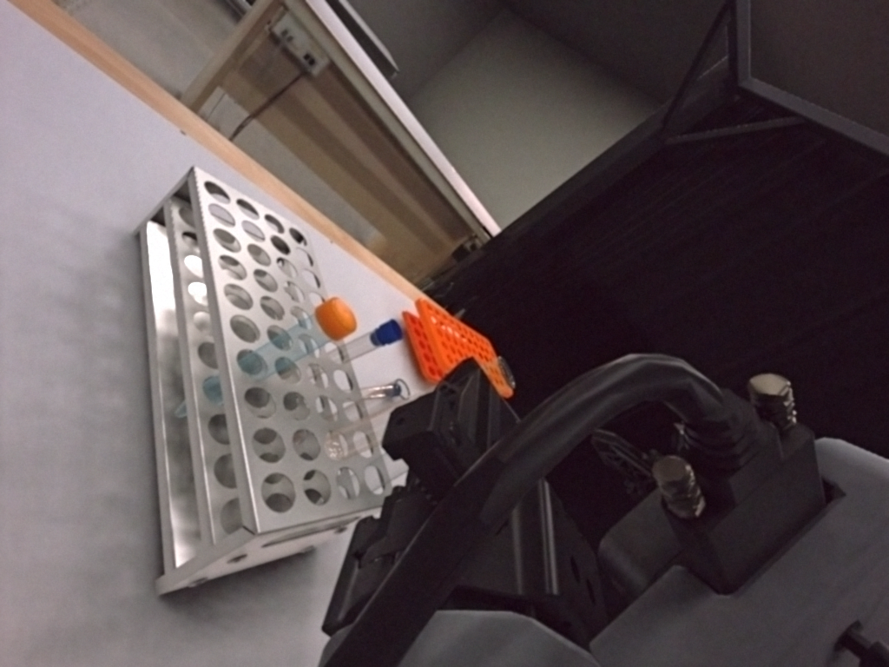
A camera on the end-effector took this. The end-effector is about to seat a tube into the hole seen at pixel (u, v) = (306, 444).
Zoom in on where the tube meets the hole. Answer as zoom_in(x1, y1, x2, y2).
zoom_in(270, 370, 420, 520)
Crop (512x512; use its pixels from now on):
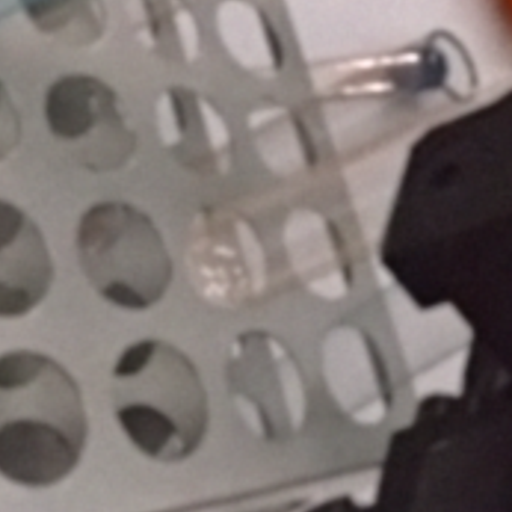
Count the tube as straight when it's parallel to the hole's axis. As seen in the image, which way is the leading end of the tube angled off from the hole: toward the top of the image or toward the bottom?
top
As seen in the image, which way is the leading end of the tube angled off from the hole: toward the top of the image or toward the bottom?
top
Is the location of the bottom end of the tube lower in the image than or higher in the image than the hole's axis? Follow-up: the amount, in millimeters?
lower, 8.2 mm
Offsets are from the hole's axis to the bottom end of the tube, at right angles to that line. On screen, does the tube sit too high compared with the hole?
No
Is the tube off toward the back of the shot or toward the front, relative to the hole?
Toward the front
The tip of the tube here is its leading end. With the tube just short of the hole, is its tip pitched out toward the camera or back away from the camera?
Out toward the camera
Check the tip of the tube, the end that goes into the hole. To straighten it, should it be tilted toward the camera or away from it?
Away from it
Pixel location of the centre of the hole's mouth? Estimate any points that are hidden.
(125, 254)
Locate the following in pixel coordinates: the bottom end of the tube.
(199, 271)
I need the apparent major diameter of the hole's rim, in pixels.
116 px
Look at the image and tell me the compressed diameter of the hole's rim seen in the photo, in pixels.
85 px
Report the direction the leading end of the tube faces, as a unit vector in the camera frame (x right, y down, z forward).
[-0.86, 0.42, 0.28]
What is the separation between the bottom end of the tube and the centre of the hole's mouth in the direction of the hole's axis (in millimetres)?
17.1 mm
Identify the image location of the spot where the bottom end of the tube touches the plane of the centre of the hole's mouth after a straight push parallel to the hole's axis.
(120, 320)
